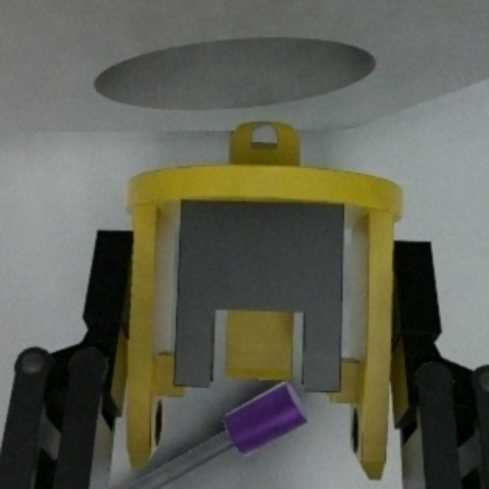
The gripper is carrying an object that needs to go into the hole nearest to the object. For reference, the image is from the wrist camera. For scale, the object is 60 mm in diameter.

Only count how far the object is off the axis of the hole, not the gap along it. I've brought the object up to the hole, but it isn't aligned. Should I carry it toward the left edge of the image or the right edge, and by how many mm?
The left edge, 5.9 mm
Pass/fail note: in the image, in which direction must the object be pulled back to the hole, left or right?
Left
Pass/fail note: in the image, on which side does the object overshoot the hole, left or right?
Right
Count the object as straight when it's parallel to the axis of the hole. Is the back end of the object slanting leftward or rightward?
It slants leftward.
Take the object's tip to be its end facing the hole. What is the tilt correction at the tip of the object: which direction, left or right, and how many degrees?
Left, 6°
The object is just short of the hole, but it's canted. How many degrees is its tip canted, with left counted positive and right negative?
-6°
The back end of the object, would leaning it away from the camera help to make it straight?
Yes
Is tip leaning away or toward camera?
away
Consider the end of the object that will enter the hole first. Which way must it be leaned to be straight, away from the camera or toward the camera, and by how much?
Toward the camera, 4°
